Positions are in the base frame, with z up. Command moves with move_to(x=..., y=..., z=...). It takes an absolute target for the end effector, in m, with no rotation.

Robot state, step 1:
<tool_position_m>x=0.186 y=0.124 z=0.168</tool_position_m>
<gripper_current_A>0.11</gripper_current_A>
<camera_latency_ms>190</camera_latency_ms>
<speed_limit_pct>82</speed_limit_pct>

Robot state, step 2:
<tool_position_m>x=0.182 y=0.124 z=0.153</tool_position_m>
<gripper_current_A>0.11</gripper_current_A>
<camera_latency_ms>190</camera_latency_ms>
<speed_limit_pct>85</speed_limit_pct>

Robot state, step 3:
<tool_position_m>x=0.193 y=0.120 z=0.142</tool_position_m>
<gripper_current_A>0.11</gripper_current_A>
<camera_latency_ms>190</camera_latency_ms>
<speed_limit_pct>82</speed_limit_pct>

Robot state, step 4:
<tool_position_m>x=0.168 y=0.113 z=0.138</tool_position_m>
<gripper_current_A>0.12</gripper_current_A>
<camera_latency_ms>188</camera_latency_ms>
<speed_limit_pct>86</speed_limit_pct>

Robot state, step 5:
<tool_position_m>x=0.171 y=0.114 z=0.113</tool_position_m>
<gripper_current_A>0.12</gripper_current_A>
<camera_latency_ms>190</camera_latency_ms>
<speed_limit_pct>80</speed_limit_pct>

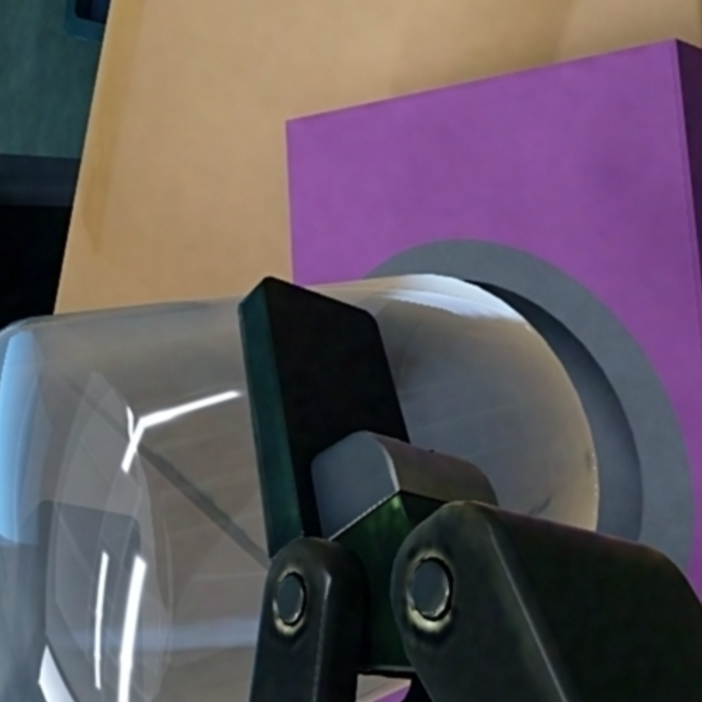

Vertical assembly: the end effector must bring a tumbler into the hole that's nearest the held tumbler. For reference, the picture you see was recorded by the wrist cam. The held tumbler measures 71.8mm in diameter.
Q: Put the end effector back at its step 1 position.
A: move_to(x=0.186, y=0.124, z=0.168)
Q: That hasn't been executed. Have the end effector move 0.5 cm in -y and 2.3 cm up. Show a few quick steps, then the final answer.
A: Now at x=0.171 y=0.114 z=0.113
Move by x=0.000 y=-0.005 z=0.023
x: 0.171 + 0.000 = 0.171
y: 0.114 - 0.005 = 0.109
z: 0.113 + 0.023 = 0.136
So: move_to(x=0.171, y=0.109, z=0.136)
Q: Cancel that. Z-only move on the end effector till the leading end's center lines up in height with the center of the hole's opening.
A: move_to(x=0.171, y=0.114, z=0.101)
